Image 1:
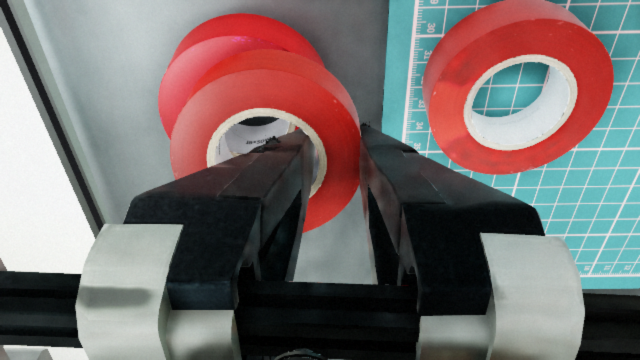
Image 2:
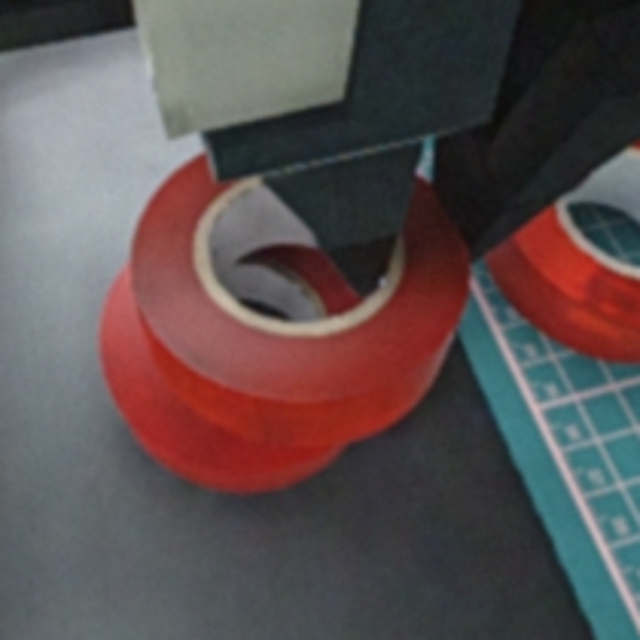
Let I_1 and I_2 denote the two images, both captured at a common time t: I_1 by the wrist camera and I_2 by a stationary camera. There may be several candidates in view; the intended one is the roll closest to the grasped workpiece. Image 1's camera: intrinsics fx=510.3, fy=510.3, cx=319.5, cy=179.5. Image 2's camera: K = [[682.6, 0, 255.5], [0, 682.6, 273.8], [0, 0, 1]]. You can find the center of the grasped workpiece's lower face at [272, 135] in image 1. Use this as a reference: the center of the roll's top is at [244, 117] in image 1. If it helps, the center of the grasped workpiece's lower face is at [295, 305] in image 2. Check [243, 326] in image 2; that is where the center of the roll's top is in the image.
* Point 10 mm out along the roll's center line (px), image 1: [241, 134]
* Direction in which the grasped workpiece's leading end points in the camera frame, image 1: [-0.01, -0.54, 0.84]
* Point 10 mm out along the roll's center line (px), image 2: [243, 304]
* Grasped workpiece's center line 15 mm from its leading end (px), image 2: [298, 258]
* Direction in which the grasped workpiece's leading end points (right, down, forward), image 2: [0.00, 0.60, 0.80]
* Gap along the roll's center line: 8.3 mm
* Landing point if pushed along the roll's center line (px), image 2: [292, 323]
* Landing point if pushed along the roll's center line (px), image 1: [274, 121]

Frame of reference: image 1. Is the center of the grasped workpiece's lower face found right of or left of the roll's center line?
Right

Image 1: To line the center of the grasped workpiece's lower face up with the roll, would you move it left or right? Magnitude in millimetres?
Left, 10.3 mm

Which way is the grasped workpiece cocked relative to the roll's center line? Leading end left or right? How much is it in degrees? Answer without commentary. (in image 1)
Right, 1°

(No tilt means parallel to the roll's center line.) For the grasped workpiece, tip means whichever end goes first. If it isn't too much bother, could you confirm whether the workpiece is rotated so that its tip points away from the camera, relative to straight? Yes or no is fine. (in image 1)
Yes

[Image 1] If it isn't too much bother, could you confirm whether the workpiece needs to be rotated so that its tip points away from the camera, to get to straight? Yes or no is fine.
No
